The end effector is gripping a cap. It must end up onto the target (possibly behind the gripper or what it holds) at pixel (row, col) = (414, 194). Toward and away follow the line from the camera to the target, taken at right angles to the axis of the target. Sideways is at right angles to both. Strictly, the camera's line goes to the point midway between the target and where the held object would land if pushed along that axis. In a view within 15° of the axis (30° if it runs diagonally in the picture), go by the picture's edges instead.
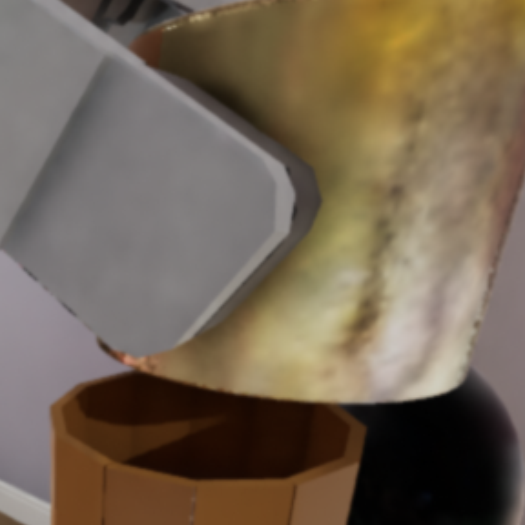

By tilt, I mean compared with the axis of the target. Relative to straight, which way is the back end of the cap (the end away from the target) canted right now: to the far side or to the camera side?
Far side
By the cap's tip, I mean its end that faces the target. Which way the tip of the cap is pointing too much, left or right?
It points too much to the left.
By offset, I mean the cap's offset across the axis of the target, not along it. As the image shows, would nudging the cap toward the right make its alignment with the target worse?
Yes
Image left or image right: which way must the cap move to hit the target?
Image left
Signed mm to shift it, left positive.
6.3 mm
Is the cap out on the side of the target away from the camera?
Yes
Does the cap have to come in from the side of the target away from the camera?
Yes
